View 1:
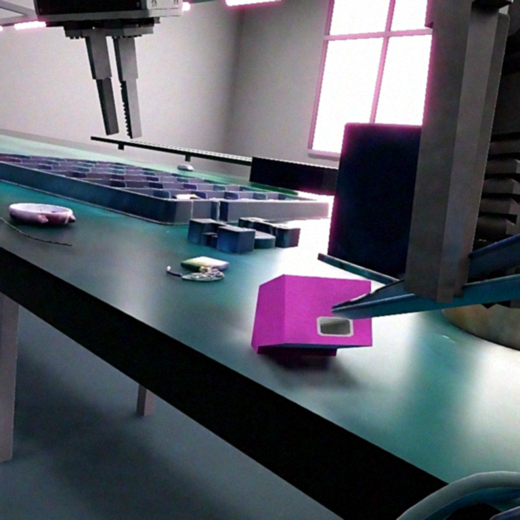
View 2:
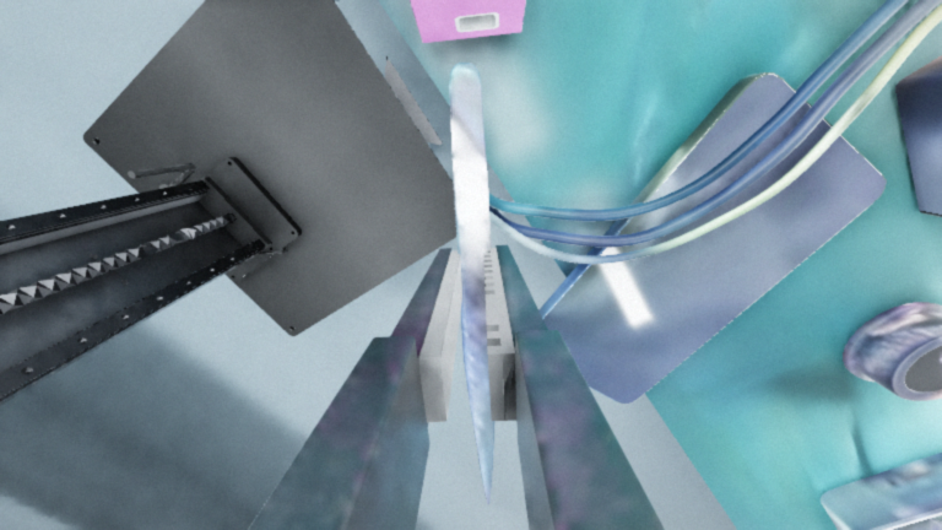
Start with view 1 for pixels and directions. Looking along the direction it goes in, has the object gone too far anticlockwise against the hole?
No
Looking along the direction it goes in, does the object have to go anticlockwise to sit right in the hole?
Yes
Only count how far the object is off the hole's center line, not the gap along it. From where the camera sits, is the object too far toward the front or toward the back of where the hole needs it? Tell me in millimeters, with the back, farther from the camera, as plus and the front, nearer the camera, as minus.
-4.2 mm
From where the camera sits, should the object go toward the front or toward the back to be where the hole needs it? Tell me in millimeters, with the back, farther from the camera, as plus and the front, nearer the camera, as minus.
+4.2 mm
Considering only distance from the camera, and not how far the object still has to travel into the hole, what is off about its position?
It is too close to the camera
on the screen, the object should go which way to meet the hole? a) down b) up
a
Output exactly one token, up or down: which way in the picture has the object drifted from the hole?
up
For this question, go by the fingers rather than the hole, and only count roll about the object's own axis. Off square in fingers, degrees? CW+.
+9°
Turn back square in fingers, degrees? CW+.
-9°
